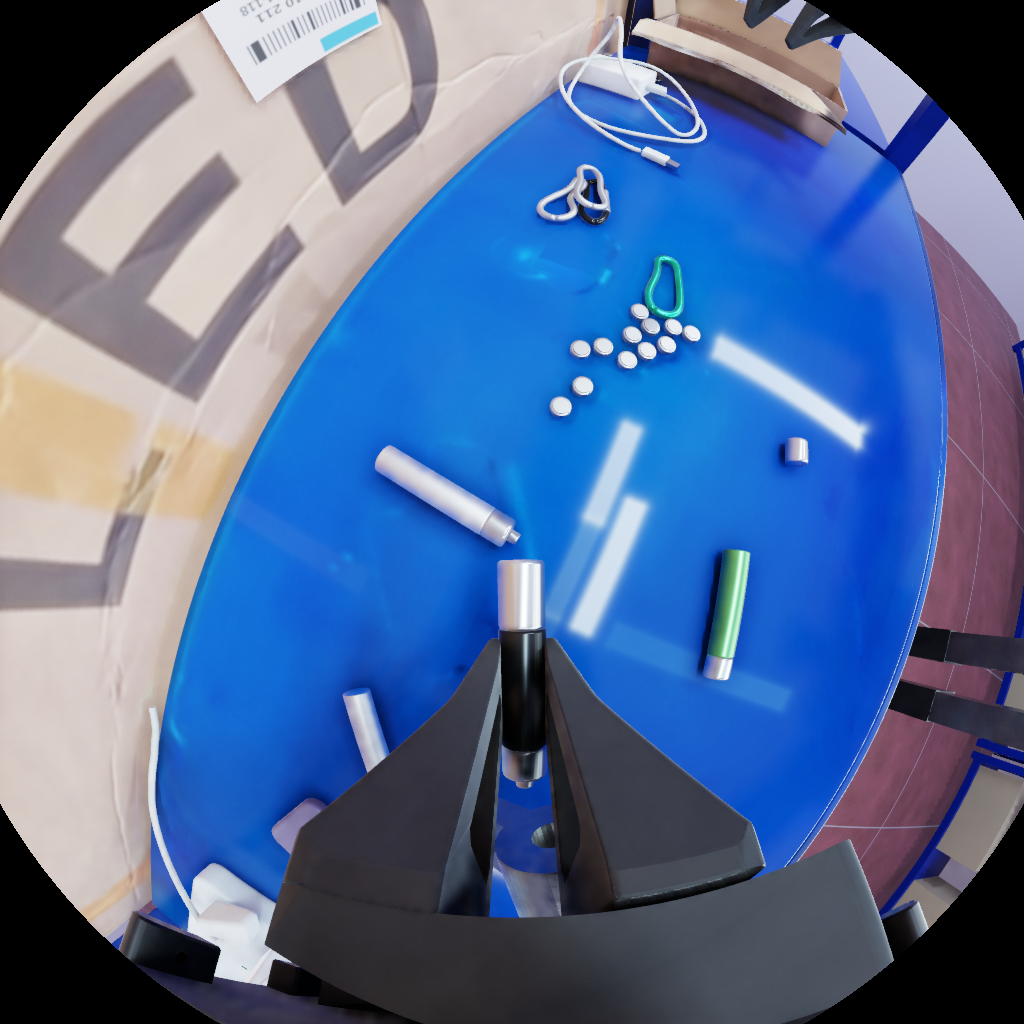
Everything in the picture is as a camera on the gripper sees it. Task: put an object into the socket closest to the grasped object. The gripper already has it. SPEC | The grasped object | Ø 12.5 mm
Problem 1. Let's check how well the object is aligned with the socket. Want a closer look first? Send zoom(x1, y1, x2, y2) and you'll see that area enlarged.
zoom(350, 620, 680, 950)
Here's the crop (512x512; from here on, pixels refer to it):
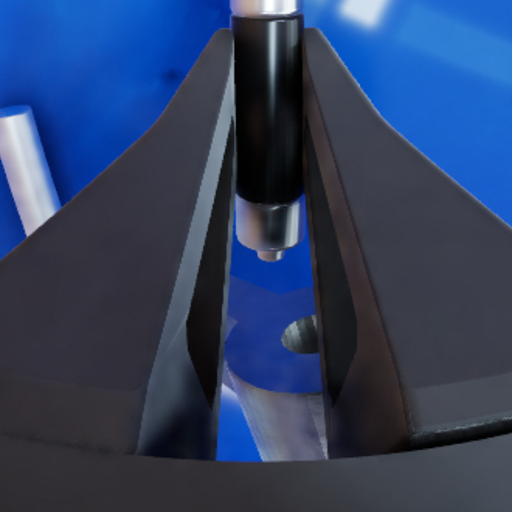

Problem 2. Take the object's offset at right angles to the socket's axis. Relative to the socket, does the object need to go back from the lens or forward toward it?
Back from the lens, 1.1 mm.

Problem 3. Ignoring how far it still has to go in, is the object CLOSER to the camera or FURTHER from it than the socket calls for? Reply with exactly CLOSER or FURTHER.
CLOSER

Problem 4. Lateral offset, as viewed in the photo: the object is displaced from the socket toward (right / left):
Left

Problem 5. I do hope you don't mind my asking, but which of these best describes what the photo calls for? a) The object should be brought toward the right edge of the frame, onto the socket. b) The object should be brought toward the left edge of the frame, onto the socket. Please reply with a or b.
a

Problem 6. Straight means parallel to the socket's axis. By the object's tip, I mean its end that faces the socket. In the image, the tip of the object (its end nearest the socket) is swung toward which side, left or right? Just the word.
left

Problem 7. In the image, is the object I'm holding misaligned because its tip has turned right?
No
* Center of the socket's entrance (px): [314, 333]
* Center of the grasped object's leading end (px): [271, 256]
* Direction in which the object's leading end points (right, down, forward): [0.02, 0.99, -0.14]
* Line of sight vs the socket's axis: 51.6°
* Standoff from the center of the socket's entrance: 22.1 mm
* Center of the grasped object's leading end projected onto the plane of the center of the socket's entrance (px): [295, 341]
